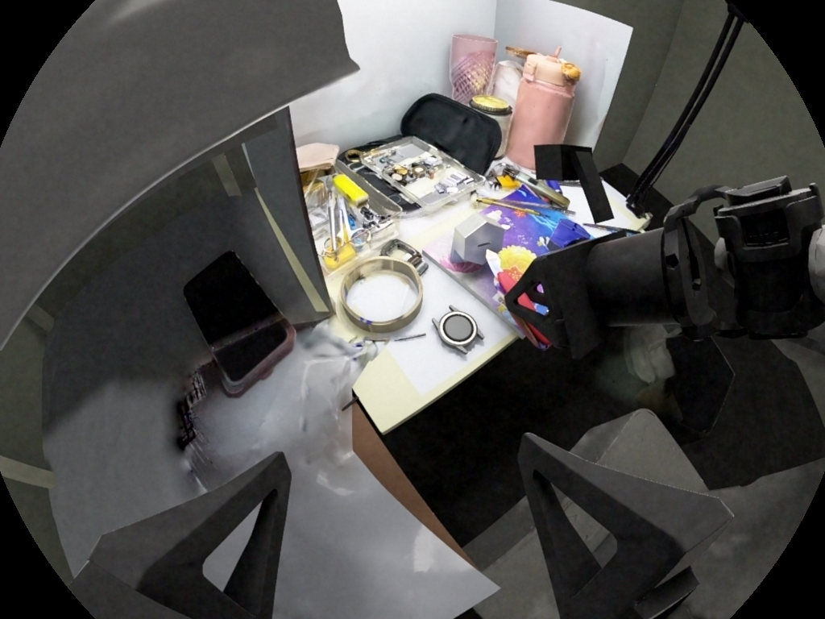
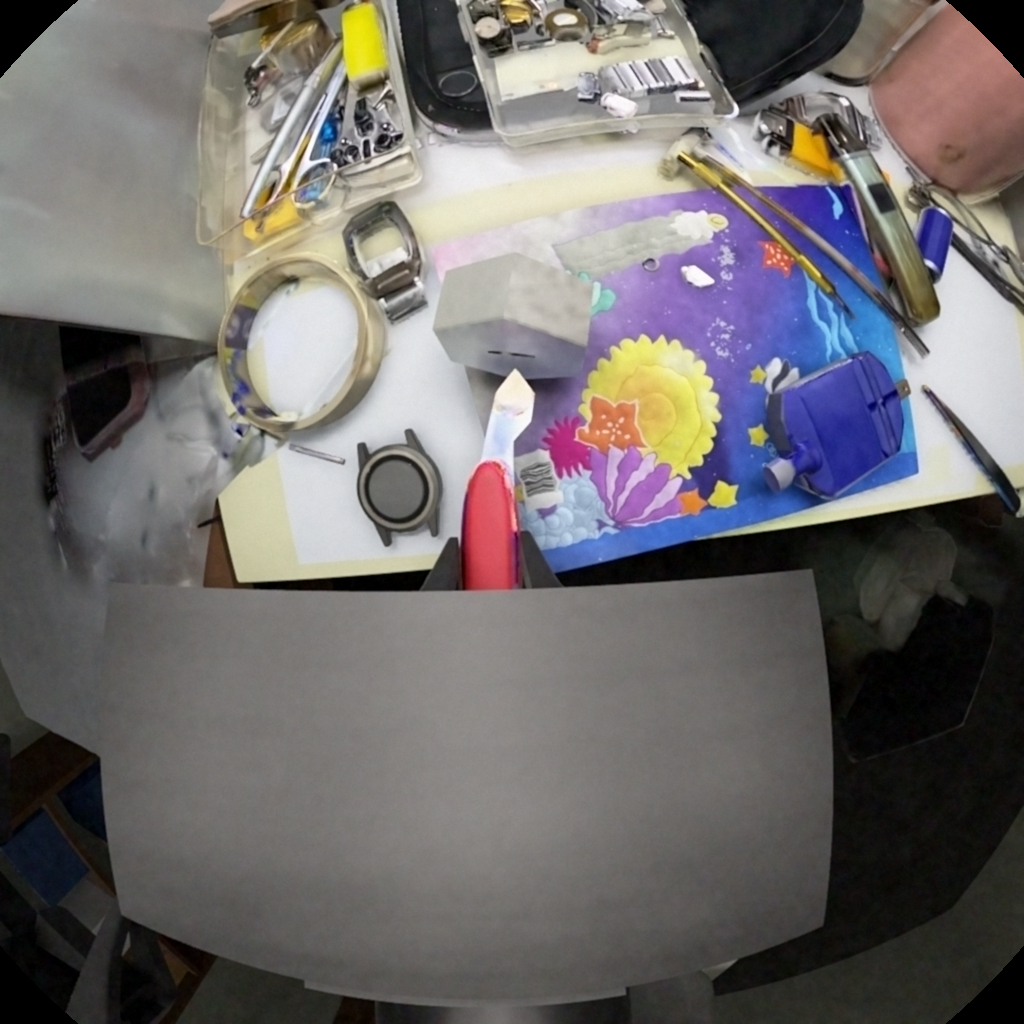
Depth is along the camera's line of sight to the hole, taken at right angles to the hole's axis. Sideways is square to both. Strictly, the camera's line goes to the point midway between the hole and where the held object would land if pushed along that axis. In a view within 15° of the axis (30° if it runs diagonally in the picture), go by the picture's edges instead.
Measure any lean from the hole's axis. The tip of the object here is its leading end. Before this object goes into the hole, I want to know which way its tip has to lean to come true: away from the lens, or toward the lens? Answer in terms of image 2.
Away from the lens
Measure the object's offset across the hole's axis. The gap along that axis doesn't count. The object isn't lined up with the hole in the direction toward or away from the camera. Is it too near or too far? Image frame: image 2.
Too far
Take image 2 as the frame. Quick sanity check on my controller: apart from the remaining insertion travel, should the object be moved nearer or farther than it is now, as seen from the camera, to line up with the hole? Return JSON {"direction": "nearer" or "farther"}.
{"direction": "nearer"}
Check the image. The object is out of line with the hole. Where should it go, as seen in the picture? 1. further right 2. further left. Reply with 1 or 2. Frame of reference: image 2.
2
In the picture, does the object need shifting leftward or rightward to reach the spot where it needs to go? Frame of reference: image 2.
It needs shifting leftward.
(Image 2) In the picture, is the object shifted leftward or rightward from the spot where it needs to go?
It's shifted rightward.
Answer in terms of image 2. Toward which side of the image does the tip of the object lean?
Left
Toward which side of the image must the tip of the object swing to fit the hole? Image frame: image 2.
Right
